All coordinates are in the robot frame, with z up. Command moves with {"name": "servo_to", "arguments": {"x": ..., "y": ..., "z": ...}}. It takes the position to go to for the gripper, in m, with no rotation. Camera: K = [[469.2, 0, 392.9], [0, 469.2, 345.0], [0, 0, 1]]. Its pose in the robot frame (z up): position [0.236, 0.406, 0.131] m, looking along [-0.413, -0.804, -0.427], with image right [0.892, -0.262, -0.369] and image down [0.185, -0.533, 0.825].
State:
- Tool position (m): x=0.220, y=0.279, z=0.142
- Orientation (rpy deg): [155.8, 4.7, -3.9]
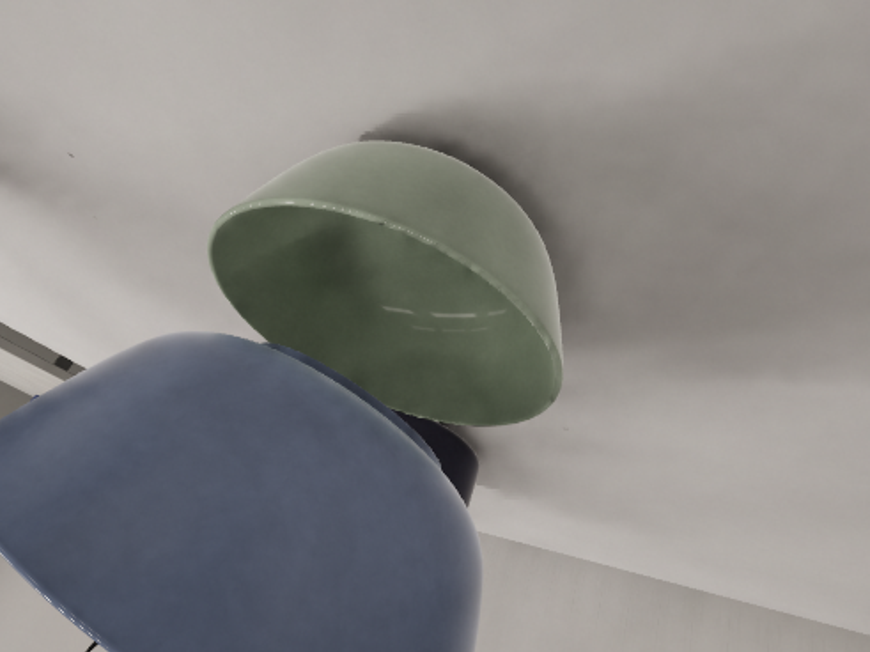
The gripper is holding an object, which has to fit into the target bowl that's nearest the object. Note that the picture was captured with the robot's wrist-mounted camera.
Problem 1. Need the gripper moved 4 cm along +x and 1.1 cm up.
{"name": "servo_to", "arguments": {"x": 0.260, "y": 0.279, "z": 0.153}}
